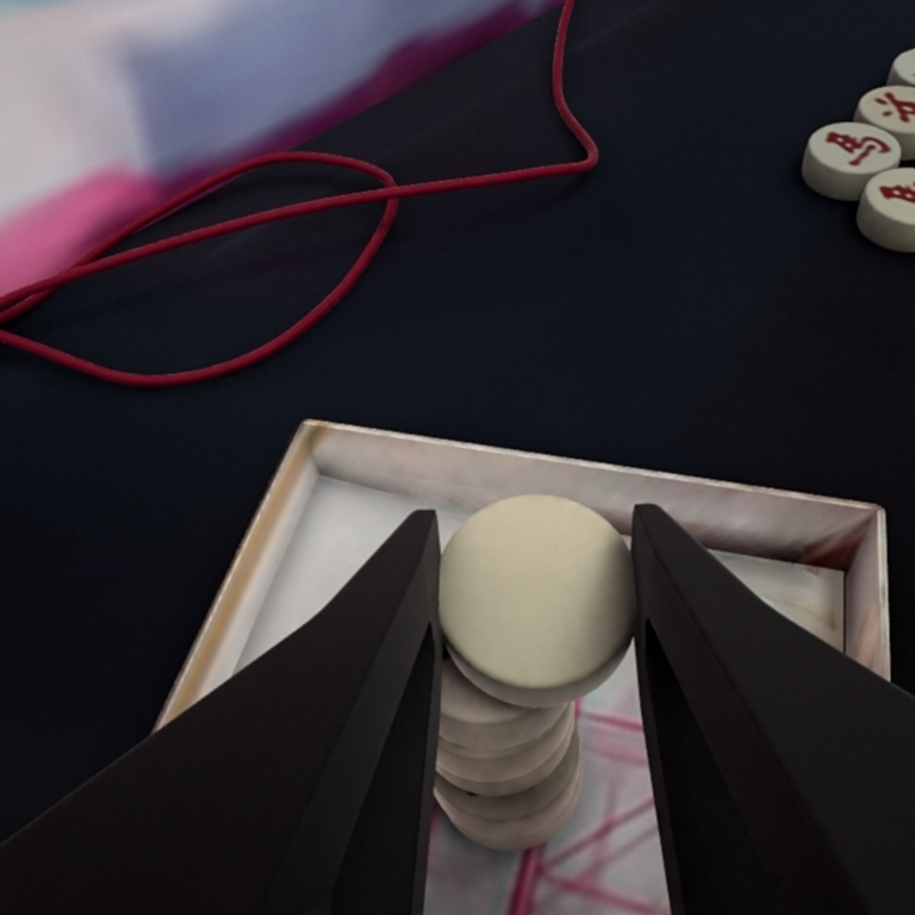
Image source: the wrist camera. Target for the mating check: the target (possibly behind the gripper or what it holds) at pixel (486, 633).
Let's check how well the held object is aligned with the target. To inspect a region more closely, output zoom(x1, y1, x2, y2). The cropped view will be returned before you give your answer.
zoom(320, 410, 770, 860)
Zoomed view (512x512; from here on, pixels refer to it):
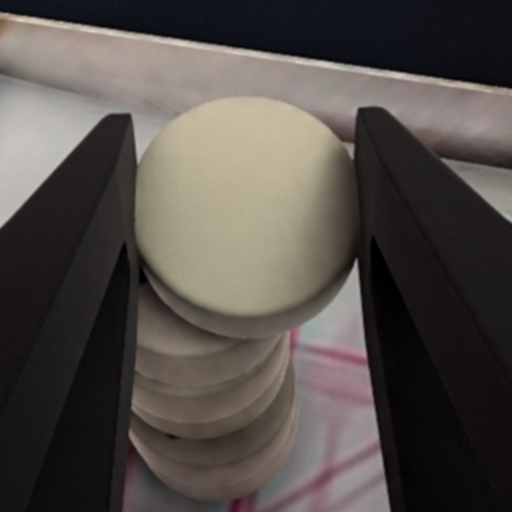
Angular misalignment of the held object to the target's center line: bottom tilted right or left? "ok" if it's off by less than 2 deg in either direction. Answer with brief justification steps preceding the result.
Bottom at [246, 230]
10 mm back along its center line: [245, 200]
If it were straight, that would be at [245, 186]
The difference has a component of 0.9 px left
At about 8.93 px/mm, that's 0.9 / 8.93 = 0.1 mm
Its tail end leans asin(0.1 / 10) = 1° that way, so its bottom points right
Final answer: ok
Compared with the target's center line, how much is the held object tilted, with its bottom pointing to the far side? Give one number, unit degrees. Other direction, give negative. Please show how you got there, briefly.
If it were straight, the held object would be seen about 29° from end-on
It's seen about 19° from end-on
Its tail end leans 29 - 19 = 10° to the near side, so its bottom points to the far side
Final answer: 10
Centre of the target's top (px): [188, 254]
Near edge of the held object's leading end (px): [255, 340]
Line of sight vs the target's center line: 28 deg
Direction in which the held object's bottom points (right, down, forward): [0.08, 0.48, 0.87]
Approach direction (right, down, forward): [0.08, 0.62, 0.78]
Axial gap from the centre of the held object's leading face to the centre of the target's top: 6.0 mm
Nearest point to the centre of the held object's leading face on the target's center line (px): [186, 231]
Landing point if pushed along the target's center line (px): [246, 253]
